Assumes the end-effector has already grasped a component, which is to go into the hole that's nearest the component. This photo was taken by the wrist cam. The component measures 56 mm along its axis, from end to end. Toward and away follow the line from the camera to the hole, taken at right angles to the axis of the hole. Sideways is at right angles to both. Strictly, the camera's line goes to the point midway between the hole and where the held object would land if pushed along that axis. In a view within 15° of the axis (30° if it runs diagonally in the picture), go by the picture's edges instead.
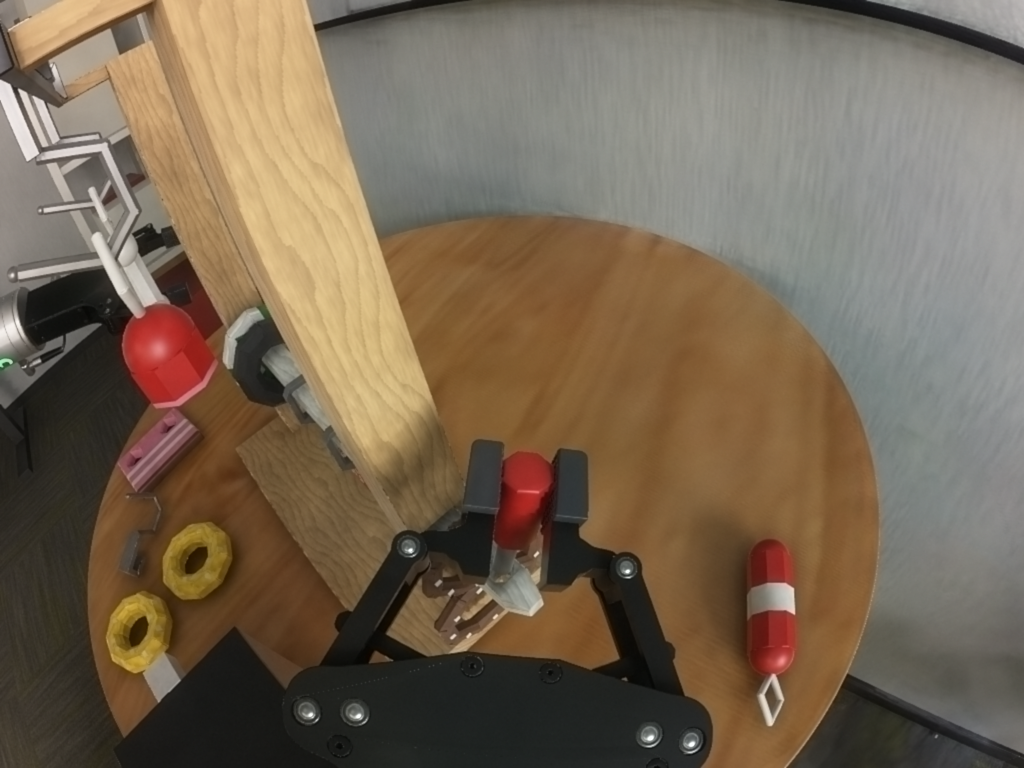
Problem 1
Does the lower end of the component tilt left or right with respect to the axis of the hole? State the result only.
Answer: left
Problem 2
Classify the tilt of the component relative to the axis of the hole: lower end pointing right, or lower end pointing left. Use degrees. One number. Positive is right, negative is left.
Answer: -16
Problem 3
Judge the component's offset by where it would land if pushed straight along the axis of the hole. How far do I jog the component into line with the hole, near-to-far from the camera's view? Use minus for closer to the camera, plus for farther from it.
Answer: +1.2 mm
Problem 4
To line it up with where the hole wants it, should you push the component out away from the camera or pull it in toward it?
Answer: Push out
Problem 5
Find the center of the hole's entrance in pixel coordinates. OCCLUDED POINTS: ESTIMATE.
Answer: [499, 570]
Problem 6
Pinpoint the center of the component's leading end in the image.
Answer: [500, 571]
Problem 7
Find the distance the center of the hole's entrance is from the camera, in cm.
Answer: 17.4 cm
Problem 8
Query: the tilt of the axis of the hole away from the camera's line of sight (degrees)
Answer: 27°
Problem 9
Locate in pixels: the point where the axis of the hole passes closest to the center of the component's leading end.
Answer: [498, 569]
